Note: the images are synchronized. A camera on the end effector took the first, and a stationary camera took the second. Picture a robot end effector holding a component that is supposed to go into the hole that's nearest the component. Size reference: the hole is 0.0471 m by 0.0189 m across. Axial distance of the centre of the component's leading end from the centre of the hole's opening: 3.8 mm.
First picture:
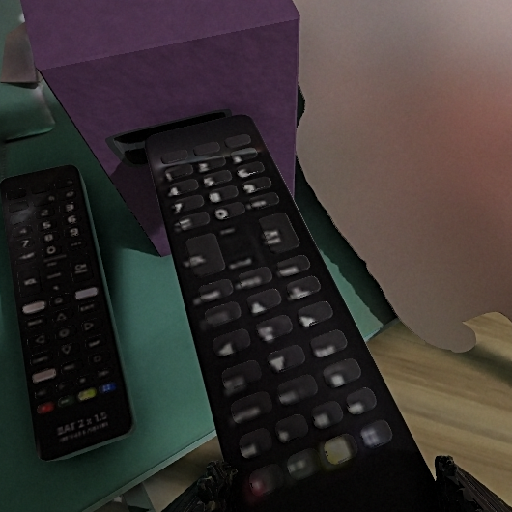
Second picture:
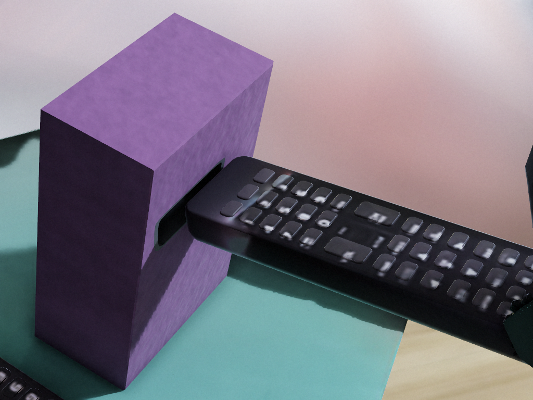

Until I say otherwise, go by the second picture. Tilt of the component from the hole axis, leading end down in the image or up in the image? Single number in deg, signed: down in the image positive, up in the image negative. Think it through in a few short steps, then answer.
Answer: Leading end at (211, 194)
50 mm back along its center line: (315, 231)
If it were straight, that would be at (313, 249)
The difference has a component of 16.9 px up in the image
At about 2.48 px/mm, that's 16.9 / 2.48 = 6.8 mm
Its rear end leans asin(6.8 / 50) = 8° that way, so its leading end points down in the image
Answer: 8

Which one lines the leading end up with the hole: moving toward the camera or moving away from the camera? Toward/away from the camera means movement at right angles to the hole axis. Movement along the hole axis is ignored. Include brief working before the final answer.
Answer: The second picture: leading end at (211, 194), hole at (189, 205)
The first picture: leading end at (201, 139), hole at (175, 139)
Let g be the gap along the axis, d the offset away from the second picture's camera, and s the offset downward in the second picture
s ≈ -8.3 mm
In the second picture it looks 5.8 mm out along the axis: 0.95 g + 0.32 d = 5.8
In the first picture it looks 10.7 mm across the axis (right is positive): 0.7 d - 0.72 s = 10.7
Solving: g = 3.8 mm, d = 6.7 mm
Answer: Toward

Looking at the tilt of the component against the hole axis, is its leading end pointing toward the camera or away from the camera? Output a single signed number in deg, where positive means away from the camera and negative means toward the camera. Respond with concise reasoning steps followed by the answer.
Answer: If it were straight, the component would be seen about 72° from end-on
It's seen about 63° from end-on
Its rear end leans 72 - 63 = 9° toward the camera, so its leading end points away from the camera
Answer: 9
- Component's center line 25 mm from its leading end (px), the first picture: (215, 175)
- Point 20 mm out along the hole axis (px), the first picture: (188, 176)
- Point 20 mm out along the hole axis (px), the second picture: (229, 227)
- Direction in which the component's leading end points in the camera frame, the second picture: [-0.86, -0.30, 0.41]
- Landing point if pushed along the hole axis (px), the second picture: (203, 190)
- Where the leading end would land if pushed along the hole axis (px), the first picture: (199, 132)

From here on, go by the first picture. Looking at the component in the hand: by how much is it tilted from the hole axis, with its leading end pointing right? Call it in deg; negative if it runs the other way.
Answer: 1

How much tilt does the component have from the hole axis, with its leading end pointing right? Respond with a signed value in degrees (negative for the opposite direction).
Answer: 1

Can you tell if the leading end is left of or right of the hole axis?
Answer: Right

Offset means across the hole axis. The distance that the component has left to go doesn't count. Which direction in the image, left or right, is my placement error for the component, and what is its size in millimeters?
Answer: Right, 10.7 mm
